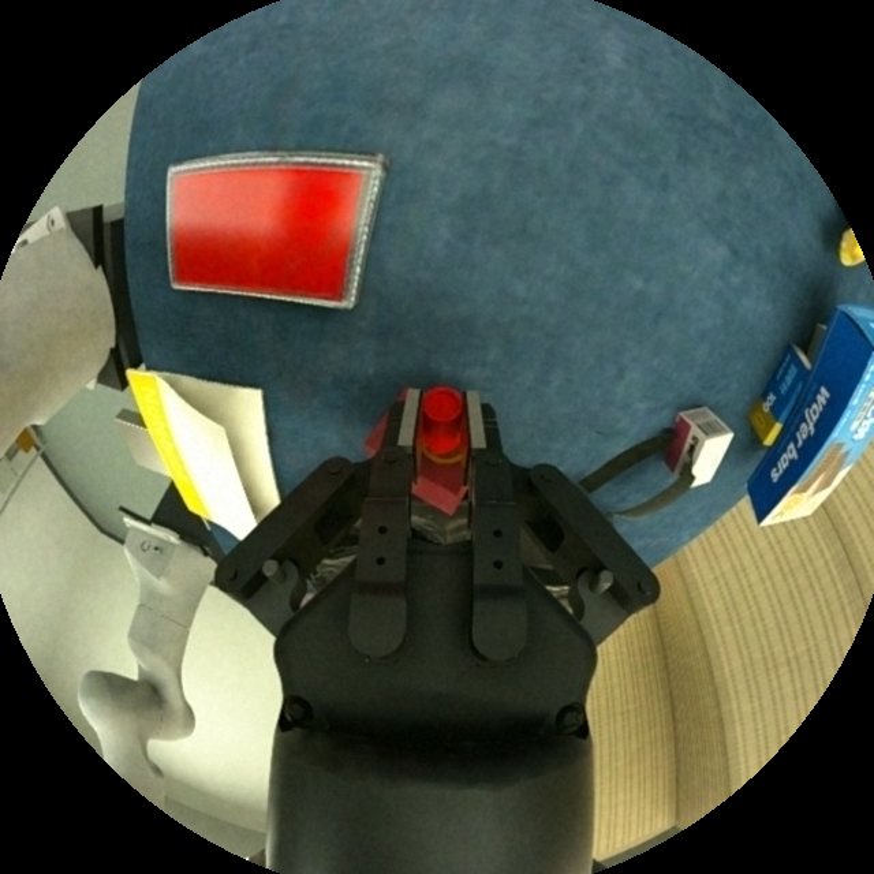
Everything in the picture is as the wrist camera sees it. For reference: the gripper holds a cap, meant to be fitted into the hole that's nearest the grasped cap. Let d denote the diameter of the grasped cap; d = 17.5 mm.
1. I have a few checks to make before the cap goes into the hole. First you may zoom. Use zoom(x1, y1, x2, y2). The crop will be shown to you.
zoom(360, 370, 500, 510)
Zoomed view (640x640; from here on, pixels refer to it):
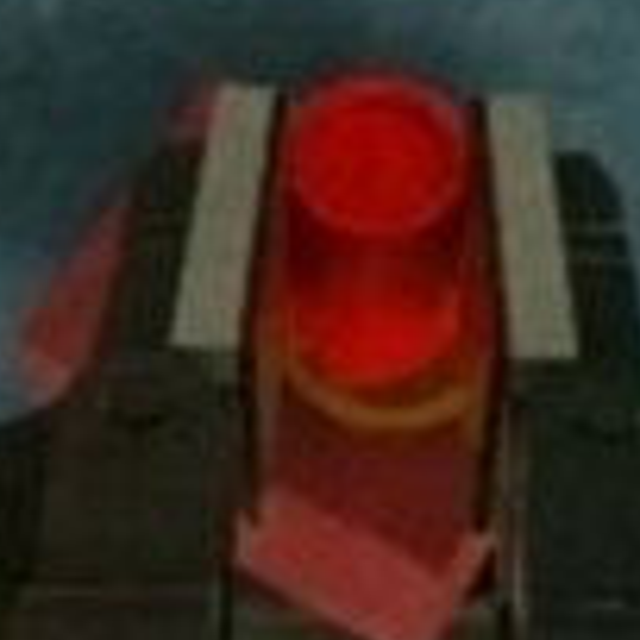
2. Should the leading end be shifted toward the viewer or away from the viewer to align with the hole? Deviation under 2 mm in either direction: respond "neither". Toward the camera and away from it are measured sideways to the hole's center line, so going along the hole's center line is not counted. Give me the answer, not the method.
Away
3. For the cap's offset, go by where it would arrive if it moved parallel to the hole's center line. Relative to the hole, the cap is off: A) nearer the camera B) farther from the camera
A
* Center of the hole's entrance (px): (390, 318)
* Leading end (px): (370, 312)
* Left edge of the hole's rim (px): (292, 311)
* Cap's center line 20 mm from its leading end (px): (374, 216)
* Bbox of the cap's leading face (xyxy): [291, 244, 450, 385]
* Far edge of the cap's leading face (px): (376, 244)
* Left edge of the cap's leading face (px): (291, 307)
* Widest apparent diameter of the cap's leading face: 160 px
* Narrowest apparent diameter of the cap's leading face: 140 px
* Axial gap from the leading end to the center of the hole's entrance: 6.6 mm
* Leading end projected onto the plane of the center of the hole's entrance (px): (369, 340)
